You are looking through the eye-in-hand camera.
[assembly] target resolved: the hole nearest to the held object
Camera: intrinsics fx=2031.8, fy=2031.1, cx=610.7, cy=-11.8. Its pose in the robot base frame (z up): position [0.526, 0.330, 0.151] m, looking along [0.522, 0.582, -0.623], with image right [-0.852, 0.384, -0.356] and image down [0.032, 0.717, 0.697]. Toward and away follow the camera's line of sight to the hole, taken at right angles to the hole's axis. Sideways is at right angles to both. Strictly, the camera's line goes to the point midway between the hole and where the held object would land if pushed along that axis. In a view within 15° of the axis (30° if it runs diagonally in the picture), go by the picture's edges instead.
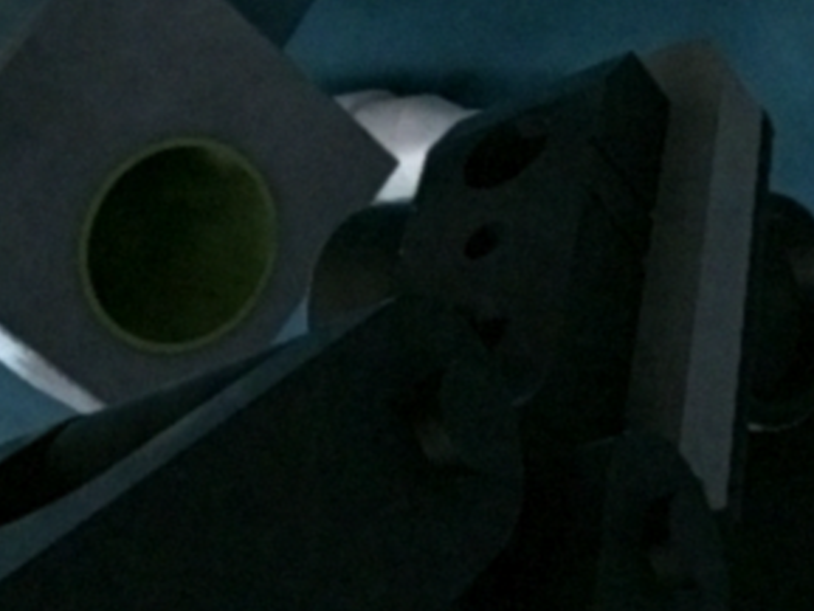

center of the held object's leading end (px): [387, 311]
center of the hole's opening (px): [181, 245]
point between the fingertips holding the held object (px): [693, 290]
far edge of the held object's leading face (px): [461, 341]
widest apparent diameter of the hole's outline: 203 px
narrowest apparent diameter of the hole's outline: 176 px
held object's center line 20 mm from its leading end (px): [570, 310]
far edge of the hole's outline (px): [262, 274]
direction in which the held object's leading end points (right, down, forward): [-0.75, 0.11, 0.66]
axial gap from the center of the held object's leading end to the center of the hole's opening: 39.4 mm
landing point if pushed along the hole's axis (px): [167, 232]
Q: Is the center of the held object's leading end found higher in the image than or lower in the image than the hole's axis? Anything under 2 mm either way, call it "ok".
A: ok
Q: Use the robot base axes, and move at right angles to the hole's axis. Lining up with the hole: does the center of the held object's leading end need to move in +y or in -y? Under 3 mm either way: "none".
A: none
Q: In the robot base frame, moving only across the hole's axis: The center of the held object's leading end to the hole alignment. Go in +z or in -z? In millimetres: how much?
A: 0.1 mm -z
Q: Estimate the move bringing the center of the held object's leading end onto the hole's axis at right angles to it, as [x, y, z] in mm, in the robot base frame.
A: [-0.4, 2.0, -0.1]
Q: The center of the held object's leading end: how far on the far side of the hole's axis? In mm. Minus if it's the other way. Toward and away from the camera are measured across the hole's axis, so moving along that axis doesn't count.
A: -1.9
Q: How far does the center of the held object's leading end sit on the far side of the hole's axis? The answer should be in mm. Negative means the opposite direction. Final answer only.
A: -1.9
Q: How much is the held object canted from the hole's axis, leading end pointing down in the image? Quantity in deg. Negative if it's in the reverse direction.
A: 13
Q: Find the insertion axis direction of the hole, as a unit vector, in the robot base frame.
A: [0.93, 0.17, -0.32]
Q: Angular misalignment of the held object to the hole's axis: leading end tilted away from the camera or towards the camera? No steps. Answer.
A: towards
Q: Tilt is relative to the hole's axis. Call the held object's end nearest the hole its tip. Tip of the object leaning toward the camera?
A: Yes
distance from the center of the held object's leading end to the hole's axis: 2.0 mm
